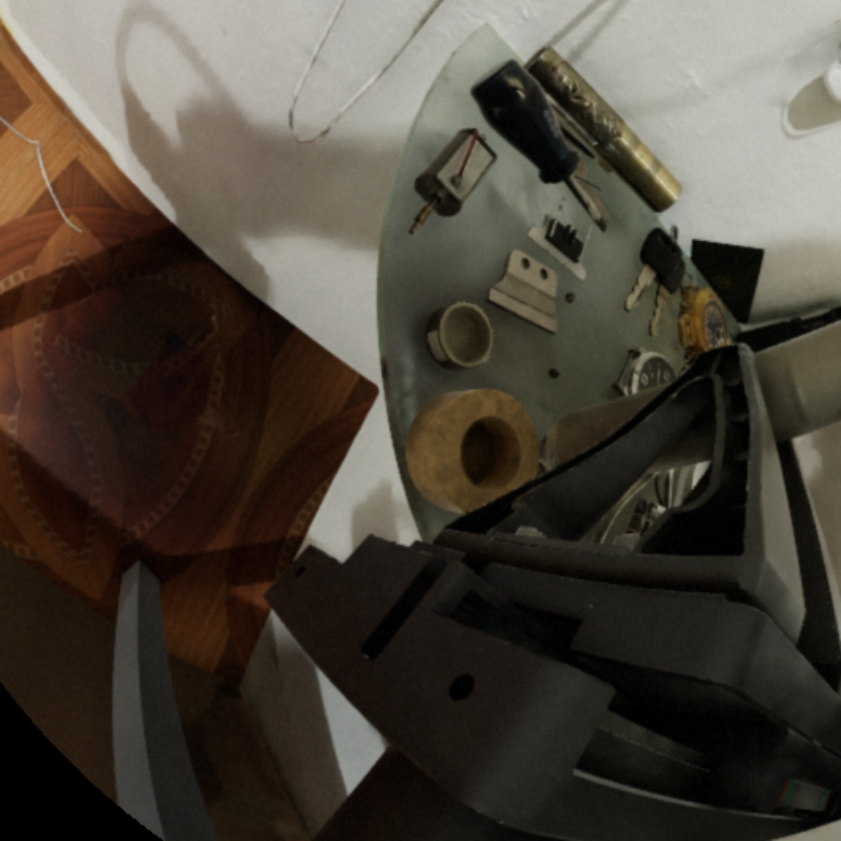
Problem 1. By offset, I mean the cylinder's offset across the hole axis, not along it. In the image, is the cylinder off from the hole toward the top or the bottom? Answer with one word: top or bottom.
top
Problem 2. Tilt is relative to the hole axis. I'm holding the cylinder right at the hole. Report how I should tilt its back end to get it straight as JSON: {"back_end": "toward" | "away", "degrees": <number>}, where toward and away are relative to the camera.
{"back_end": "toward", "degrees": 4.2}
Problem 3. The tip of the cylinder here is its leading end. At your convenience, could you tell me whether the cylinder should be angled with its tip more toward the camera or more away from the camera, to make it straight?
Away
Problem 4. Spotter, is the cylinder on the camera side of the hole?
No
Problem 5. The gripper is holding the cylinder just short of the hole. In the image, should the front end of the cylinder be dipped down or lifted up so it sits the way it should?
up
